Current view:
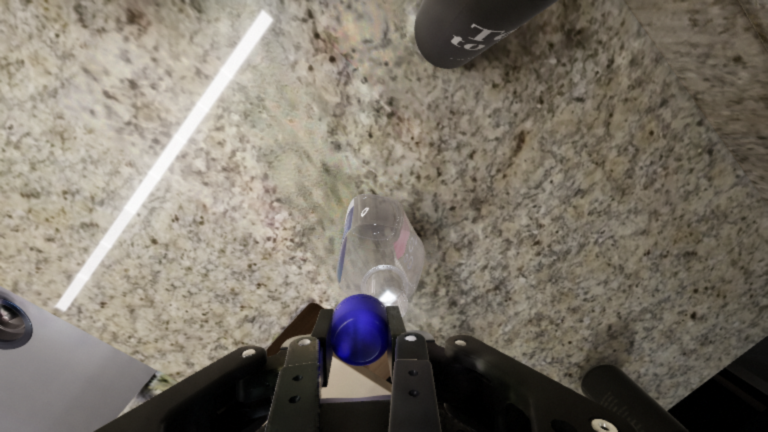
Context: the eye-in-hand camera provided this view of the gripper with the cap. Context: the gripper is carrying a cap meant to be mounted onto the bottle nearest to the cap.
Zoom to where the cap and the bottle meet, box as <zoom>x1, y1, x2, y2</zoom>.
<zoom>280, 240, 450, 410</zoom>
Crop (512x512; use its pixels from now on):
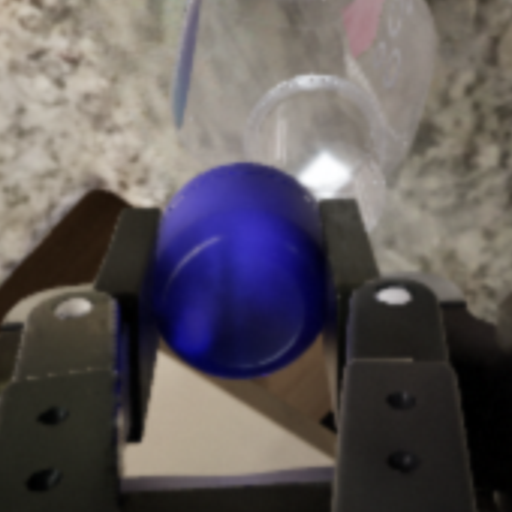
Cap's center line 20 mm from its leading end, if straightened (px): [241, 319]
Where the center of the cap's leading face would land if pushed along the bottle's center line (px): [243, 196]
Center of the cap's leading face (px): [242, 240]
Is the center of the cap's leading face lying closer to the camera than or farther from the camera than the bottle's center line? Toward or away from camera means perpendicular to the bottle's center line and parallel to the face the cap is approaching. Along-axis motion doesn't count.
Closer
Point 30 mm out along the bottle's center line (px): [338, 302]
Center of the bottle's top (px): [323, 197]
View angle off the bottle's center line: 34 degrees
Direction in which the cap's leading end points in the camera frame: [-0.08, -0.18, 0.98]
